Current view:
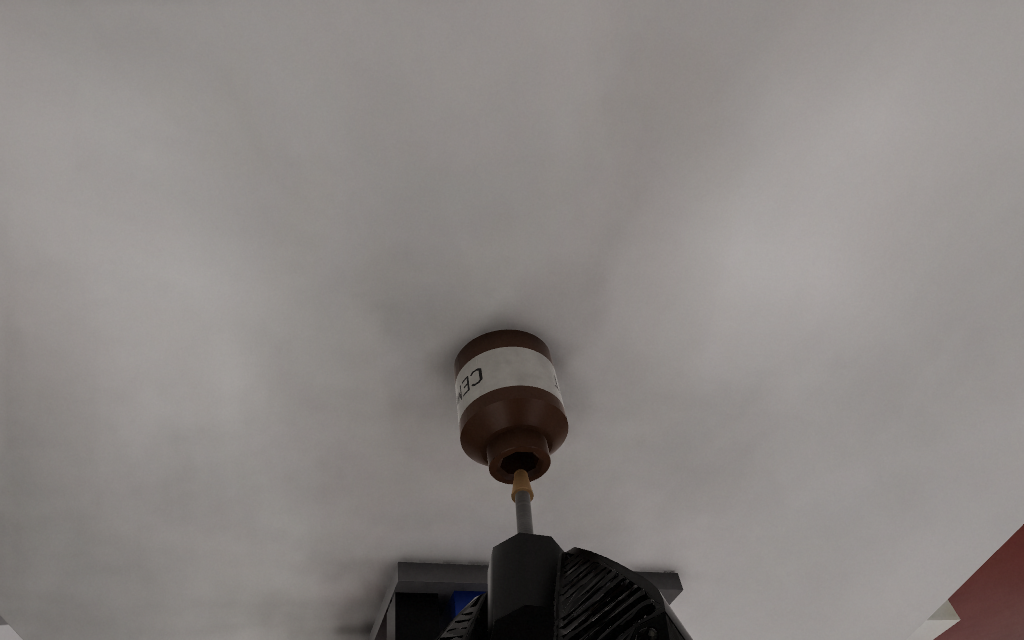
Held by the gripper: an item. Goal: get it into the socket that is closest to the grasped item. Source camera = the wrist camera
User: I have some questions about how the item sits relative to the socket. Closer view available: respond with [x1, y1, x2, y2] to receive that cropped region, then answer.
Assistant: [460, 430, 590, 560]
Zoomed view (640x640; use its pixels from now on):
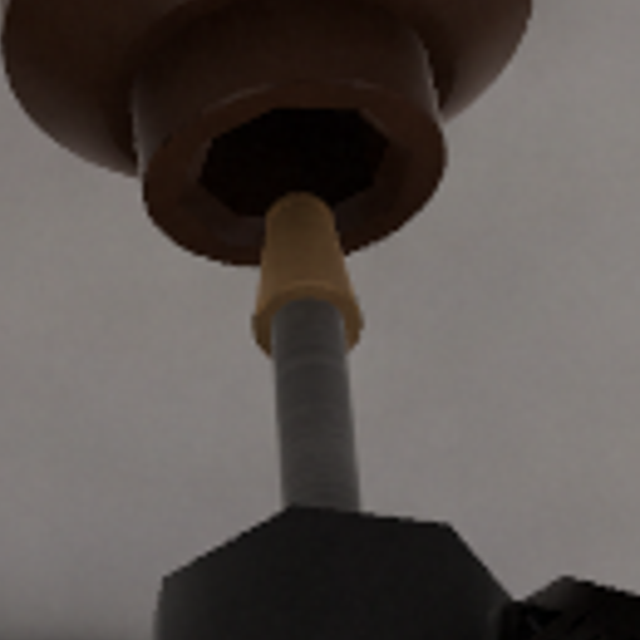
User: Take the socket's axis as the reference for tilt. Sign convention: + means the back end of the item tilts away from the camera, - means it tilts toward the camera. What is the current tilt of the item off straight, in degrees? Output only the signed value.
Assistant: -18
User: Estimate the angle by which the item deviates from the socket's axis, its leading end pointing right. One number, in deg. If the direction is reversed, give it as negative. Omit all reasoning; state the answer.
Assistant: 3
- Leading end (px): (298, 206)
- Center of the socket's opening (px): (296, 179)
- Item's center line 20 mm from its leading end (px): (312, 392)
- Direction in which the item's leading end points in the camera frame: [-0.04, -0.40, 0.91]
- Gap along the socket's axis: 3 mm
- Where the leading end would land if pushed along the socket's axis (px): (292, 176)
